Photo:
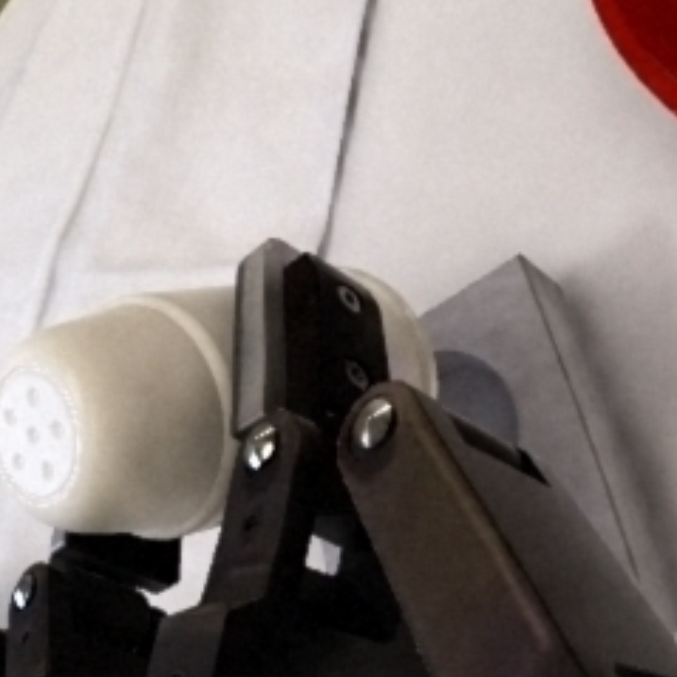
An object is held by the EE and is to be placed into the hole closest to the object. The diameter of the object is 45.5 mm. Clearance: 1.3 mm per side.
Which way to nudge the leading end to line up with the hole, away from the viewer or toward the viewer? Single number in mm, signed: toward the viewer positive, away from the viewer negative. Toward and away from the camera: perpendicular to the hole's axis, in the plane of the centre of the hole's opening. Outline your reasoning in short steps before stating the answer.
Leading end at [334, 381], hole at [426, 448]
Gap along the axis ≈ 43.1 mm
Pushed straight in, it lands at [447, 432]
Its miss has a component of 13.0 px toward the viewer
Scale that way ≈ 3.51 px/mm
Offset = 13.0 / 3.51 = 3.7 mm
Answer: -3.7
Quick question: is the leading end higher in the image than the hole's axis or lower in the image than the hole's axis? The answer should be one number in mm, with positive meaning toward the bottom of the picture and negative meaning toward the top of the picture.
-5.2
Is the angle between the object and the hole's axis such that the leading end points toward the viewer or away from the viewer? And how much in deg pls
Away, 14°
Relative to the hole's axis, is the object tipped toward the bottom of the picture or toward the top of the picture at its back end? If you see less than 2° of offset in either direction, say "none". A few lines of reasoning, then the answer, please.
Leading end at [334, 381]
50 mm back along its center line: [152, 414]
If it were straight, that would be at [142, 289]
The difference has a component of 107.0 px toward the bottom of the picture
At about 6.36 px/mm, that's 107.0 / 6.36 = 16.8 mm
Its back end leans asin(16.8 / 50) = 20° that way, so its leading end points toward the top of the picture
Answer: Down
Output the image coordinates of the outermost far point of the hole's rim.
[354, 416]
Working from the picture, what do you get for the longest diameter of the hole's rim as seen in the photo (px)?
207 px
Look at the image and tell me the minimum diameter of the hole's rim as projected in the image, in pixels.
166 px
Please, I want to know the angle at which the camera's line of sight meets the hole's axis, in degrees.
35°
